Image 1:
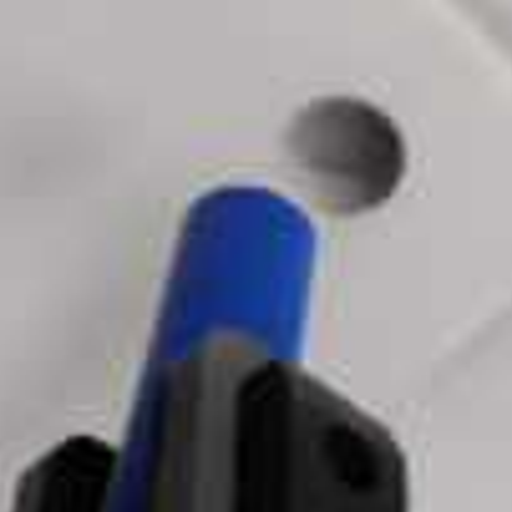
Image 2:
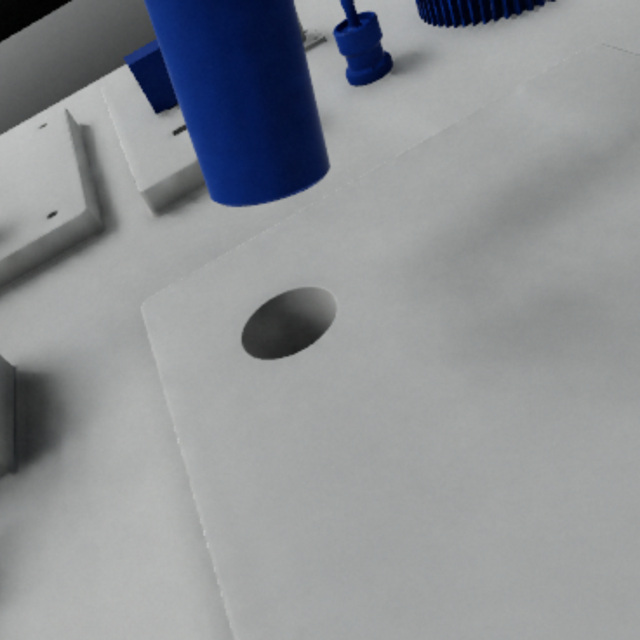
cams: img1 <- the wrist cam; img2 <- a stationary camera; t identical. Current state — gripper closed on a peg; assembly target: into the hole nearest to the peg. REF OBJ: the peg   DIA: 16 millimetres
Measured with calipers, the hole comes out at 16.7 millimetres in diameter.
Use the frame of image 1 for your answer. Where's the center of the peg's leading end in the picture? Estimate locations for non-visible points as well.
[248, 238]
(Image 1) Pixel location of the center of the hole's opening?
[338, 158]
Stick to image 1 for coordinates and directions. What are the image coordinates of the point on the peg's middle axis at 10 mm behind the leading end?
[236, 296]
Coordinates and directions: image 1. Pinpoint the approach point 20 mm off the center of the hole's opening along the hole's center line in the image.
[334, 223]
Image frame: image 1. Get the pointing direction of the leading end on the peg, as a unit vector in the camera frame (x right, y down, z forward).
[0.16, -0.69, 0.70]
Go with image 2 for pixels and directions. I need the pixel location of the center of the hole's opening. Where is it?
[288, 321]
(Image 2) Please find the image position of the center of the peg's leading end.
[271, 183]
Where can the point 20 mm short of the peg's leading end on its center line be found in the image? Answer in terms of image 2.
[221, 6]
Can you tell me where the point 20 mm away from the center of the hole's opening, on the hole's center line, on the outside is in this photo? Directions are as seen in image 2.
[230, 219]
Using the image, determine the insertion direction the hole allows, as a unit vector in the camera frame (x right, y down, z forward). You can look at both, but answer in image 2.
[0.35, 0.62, 0.70]
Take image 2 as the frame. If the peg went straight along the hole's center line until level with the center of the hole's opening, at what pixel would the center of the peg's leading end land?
[339, 321]
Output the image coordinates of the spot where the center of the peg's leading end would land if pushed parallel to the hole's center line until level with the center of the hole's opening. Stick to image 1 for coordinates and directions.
[264, 155]
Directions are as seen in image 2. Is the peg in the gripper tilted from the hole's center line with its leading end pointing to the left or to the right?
Left
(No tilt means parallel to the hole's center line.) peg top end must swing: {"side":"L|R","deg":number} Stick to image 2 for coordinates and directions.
{"side":"L","deg":11}
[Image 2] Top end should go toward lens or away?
toward
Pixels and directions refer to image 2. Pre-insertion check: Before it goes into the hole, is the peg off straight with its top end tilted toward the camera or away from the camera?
Its top end is tilted 8° away from the camera.
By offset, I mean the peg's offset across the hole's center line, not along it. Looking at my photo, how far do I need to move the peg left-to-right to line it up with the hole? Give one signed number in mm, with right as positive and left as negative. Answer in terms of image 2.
-7.1 mm
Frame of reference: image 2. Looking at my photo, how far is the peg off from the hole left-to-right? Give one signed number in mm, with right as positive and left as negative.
+7.1 mm
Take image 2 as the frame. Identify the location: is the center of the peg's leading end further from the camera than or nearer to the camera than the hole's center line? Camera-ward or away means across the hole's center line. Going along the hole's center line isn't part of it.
Nearer
